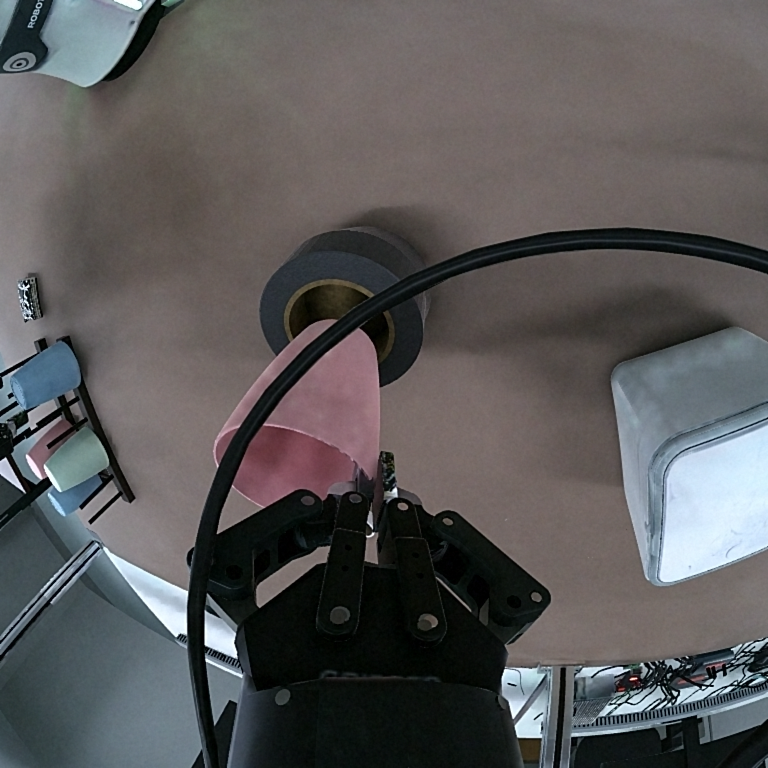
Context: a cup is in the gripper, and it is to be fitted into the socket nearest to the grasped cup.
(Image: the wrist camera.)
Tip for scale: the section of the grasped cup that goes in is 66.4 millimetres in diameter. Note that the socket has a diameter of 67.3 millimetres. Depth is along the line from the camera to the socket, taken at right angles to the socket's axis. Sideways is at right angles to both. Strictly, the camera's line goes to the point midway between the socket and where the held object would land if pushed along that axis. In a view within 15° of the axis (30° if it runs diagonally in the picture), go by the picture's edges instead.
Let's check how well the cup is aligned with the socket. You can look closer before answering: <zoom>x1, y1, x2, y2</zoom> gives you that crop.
<zoom>170, 230, 450, 510</zoom>
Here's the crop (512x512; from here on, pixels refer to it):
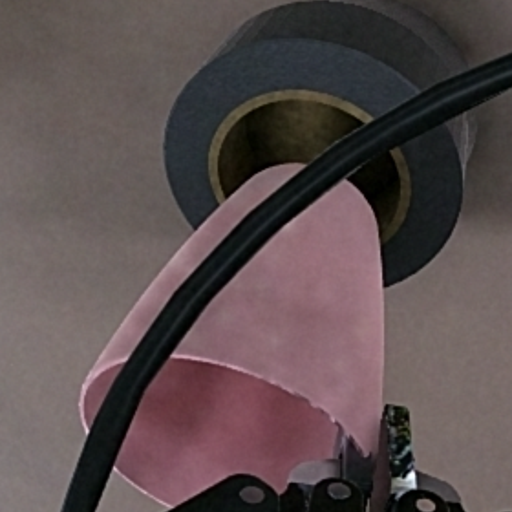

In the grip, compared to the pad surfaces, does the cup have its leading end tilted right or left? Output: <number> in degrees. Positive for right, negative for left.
5

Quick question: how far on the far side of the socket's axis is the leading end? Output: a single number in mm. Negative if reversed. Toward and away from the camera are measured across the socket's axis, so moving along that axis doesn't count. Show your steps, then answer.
Leading end at (306, 223), socket at (306, 183)
Gap along the axis ≈ 4.0 mm
Pushed straight in, it lands at (308, 216)
Its miss has a component of 30.5 px away from the camera
Scale that way ≈ 2.16 px/mm
Offset = 30.5 / 2.16 = 14.1 mm
Answer: 14.1

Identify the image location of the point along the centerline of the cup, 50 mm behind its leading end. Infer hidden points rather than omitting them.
(270, 317)

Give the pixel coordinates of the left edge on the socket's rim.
(219, 149)

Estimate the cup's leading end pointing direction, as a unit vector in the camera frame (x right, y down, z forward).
[0.13, -0.65, 0.75]

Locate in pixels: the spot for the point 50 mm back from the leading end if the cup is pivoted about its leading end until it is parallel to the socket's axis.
(270, 320)
